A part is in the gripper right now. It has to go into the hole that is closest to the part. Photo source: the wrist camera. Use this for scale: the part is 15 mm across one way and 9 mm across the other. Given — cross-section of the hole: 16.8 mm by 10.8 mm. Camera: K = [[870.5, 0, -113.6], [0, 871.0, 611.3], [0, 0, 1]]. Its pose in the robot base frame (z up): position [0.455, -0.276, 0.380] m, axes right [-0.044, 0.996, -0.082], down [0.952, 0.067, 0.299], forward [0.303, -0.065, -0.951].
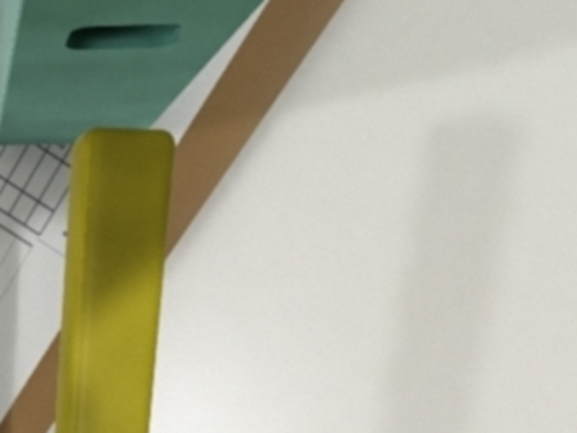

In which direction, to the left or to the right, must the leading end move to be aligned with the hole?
Left
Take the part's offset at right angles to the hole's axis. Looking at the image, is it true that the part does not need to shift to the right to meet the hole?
Yes
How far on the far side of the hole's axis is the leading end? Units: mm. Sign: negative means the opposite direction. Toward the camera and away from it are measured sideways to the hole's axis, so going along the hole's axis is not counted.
2
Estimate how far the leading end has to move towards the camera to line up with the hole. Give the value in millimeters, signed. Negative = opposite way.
2
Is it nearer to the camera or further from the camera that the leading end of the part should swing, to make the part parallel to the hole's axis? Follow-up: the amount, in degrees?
0°
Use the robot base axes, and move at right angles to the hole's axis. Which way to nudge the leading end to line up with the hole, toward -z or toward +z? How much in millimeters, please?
+z, 2 mm
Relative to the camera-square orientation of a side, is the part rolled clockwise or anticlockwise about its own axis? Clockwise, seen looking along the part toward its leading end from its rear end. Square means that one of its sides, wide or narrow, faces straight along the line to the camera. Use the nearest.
Clockwise
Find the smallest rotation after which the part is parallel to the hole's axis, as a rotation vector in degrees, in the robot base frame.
[0, 0, 1]
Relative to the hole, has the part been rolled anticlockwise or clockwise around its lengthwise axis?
Clockwise
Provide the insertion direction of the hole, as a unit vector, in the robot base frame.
[-1.00, -0.05, 0.00]
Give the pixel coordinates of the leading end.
[124, 131]
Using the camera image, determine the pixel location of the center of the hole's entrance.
[124, 37]
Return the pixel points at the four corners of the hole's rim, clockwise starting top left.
[71, 27], [190, 23], [172, 47], [63, 50]
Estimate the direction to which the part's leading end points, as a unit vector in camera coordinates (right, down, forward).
[0.00, -0.96, -0.29]
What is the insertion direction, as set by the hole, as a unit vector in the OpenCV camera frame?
[0.00, -0.95, -0.30]
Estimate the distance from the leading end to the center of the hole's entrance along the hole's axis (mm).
12 mm
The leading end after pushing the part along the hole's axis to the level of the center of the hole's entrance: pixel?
[130, 41]
